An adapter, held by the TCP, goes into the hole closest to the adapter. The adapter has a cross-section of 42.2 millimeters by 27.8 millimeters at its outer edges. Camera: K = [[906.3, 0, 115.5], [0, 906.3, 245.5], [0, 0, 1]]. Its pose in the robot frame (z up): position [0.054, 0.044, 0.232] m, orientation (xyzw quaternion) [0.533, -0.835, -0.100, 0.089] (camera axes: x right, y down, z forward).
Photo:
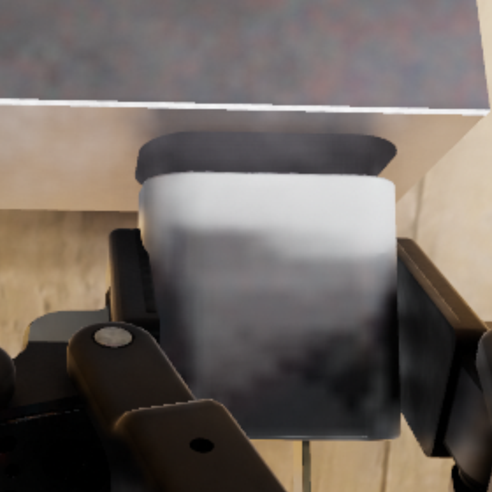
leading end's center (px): (261, 188)
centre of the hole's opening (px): (261, 166)
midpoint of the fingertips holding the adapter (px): (252, 279)
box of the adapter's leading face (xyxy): [138, 171, 392, 203]
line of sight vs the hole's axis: 69°
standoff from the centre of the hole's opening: 4.3 mm
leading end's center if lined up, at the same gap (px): (262, 189)
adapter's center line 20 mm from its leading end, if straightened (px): (266, 300)
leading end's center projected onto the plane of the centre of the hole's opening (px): (260, 165)
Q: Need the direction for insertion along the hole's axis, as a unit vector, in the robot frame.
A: [0.76, -0.38, -0.53]
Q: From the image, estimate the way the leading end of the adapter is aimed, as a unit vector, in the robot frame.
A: [0.83, -0.41, -0.38]
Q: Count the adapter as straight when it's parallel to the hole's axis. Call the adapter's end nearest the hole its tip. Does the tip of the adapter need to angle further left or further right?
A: Further left
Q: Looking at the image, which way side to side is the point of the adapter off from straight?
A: Right
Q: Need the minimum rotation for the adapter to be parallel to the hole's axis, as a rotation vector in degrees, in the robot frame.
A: [4, 9, 0]
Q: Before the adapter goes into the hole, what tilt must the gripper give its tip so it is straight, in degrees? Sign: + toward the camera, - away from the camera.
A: -9°
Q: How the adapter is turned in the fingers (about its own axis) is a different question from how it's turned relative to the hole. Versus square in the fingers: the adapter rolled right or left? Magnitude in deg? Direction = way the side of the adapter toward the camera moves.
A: 0°
